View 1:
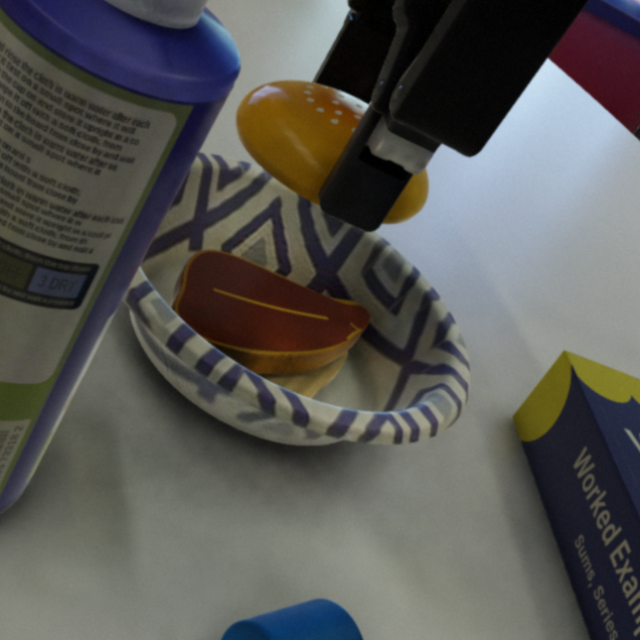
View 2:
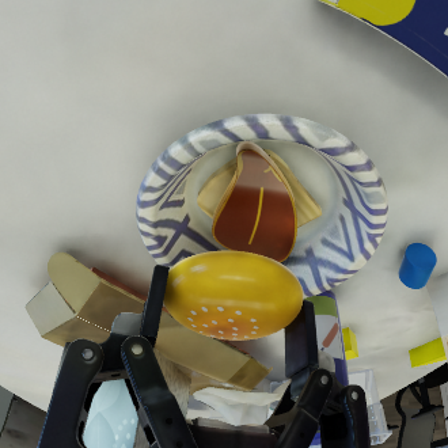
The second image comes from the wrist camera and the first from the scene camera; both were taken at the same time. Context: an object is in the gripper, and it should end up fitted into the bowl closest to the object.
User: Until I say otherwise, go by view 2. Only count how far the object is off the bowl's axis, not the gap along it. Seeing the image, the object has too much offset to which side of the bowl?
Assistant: The left
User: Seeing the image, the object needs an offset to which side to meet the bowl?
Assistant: The right
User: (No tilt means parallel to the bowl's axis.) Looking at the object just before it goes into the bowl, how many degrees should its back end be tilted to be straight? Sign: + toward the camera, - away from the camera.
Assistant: +3.4°
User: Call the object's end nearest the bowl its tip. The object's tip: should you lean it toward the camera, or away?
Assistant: away
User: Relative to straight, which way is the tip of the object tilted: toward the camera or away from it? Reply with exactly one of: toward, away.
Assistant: toward
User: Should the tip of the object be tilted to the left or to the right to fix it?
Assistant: The tip should be tilted to the left.
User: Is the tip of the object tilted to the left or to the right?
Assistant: The tip is tilted to the right.
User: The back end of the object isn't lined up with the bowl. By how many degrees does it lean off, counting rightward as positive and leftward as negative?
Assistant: -1.9°
